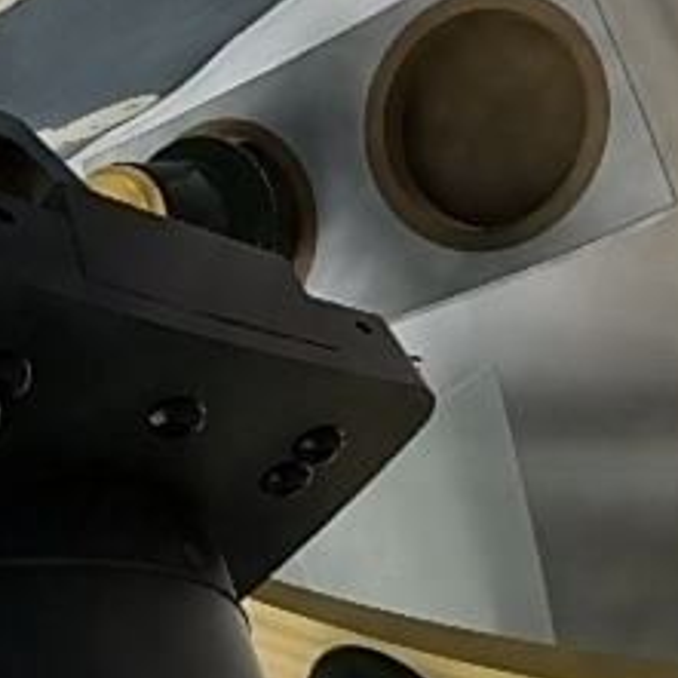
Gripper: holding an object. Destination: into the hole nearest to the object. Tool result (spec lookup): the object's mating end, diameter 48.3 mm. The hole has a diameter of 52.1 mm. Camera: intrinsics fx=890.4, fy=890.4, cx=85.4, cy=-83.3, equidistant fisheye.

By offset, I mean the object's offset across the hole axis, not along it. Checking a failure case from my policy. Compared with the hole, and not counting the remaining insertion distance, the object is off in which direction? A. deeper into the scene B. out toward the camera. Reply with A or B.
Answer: B
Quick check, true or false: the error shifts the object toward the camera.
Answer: True
